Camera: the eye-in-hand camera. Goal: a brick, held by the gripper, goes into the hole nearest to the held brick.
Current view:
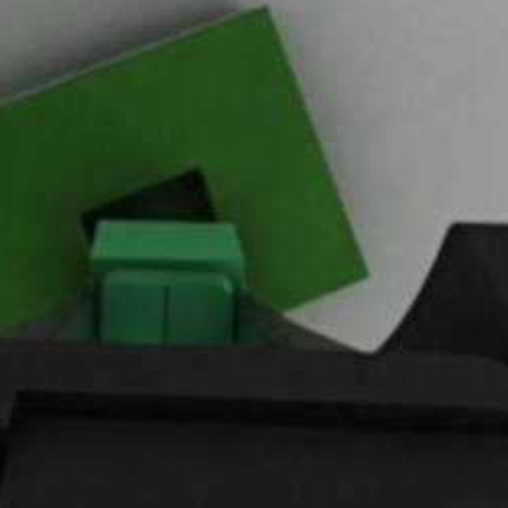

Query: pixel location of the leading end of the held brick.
[165, 287]

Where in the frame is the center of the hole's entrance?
[160, 256]

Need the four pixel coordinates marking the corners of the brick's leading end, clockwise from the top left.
[98, 220], [233, 223], [230, 353], [97, 349]

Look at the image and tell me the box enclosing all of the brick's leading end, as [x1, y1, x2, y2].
[97, 220, 233, 353]

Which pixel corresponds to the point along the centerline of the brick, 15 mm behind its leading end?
[165, 321]

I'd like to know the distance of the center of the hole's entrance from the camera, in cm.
18.5 cm

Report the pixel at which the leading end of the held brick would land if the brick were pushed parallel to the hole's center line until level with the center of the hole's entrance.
[160, 270]

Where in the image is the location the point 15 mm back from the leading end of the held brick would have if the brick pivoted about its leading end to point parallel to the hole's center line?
[171, 312]

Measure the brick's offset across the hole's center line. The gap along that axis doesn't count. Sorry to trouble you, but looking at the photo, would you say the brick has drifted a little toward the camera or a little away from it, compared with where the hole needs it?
away

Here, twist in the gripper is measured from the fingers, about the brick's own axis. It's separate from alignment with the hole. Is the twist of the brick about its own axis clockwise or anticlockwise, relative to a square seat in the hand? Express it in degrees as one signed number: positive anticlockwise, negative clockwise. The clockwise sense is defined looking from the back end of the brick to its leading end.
0

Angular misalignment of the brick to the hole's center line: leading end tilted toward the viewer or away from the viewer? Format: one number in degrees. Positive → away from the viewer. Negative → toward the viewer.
-6

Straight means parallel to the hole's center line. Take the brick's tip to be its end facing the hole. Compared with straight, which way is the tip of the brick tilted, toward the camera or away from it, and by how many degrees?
Toward the camera, 6°

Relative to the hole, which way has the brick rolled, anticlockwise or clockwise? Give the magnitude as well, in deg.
21° clockwise

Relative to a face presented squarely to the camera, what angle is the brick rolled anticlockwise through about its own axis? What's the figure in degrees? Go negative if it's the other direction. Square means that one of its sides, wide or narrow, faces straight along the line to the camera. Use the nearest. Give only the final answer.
-2

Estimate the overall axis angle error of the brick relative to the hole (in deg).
9
